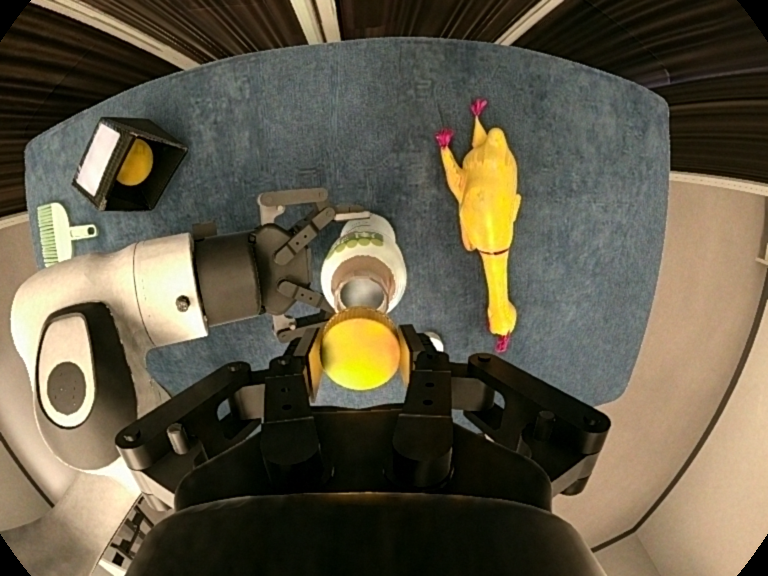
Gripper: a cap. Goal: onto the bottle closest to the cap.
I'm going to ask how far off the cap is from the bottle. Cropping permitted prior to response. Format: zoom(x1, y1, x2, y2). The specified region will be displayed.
zoom(300, 240, 450, 390)
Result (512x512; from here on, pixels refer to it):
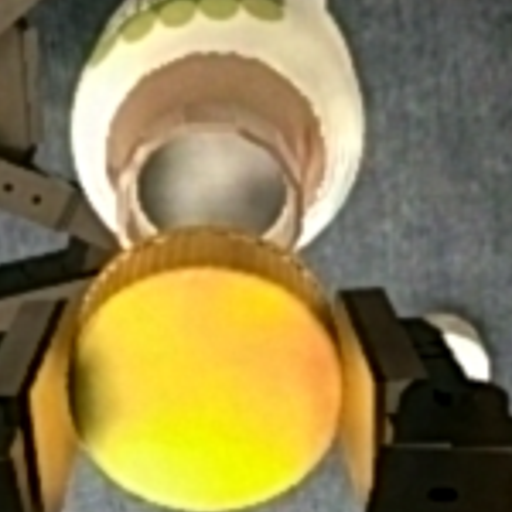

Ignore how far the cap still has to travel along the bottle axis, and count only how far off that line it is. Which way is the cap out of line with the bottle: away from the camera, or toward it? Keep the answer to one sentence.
It is out of line away from the camera.

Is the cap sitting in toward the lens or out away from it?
out
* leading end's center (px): (206, 346)
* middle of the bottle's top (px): (209, 214)
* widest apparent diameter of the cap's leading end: 259 px
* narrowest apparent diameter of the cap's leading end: 232 px
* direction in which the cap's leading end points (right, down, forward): [-0.06, -0.27, 0.96]
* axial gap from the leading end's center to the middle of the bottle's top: 32.0 mm
